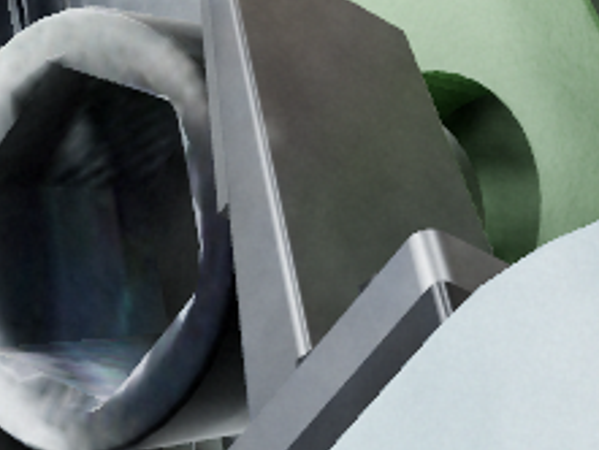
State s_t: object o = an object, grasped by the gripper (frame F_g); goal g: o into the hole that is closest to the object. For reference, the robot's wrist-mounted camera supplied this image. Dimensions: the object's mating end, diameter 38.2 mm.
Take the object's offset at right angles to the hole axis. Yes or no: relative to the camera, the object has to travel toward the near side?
Yes
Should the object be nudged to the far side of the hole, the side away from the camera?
No
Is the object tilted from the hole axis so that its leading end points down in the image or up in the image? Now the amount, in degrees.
4° up
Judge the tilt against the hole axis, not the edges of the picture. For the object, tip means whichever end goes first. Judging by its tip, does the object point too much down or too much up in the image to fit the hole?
up
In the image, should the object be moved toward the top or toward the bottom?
Top
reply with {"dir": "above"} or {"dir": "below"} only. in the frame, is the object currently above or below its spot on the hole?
{"dir": "below"}
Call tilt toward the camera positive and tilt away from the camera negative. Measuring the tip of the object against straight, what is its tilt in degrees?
-3°
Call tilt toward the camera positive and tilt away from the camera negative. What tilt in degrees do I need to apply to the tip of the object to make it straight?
+3°
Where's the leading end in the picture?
(382, 227)
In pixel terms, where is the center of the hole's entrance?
(422, 210)
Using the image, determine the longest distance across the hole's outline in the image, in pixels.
285
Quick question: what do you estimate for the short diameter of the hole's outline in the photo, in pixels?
225
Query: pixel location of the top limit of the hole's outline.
(438, 70)
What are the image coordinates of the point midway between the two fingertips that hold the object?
(175, 166)
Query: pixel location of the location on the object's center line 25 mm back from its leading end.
(278, 227)
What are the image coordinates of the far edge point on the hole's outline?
(316, 198)
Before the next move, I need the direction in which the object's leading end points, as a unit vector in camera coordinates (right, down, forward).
[0.55, 0.11, 0.83]
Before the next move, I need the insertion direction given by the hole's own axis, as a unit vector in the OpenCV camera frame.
[0.59, 0.18, 0.79]
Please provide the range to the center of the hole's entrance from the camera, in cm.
23.6 cm
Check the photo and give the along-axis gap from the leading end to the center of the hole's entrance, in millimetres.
2.3
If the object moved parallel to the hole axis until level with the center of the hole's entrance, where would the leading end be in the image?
(391, 228)
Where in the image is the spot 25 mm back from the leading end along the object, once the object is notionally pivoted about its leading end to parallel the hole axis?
(271, 215)
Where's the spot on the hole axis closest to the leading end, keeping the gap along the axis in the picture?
(412, 208)
